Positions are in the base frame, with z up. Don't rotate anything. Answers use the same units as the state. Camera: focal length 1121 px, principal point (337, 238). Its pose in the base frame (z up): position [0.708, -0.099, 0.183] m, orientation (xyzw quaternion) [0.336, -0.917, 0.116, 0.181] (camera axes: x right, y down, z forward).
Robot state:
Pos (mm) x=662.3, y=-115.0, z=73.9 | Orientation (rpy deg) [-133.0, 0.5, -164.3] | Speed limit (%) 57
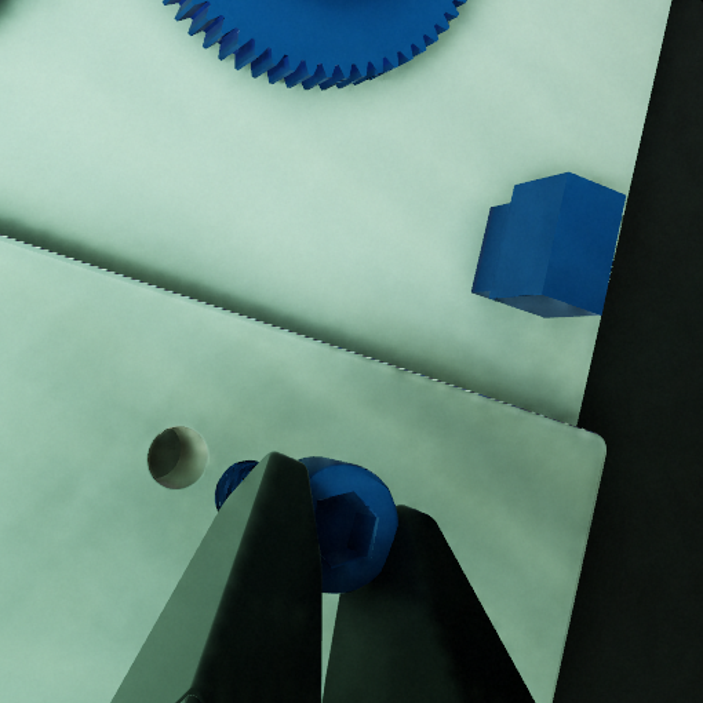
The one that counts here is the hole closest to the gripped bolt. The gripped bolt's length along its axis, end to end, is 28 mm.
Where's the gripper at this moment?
x=662.3, y=-115.0, z=73.9
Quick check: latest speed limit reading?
57%
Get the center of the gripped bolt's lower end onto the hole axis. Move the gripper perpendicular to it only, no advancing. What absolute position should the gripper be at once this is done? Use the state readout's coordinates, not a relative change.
x=662.6, y=-116.7, z=73.9
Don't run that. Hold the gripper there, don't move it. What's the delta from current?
x=0.0, y=0.0, z=0.0
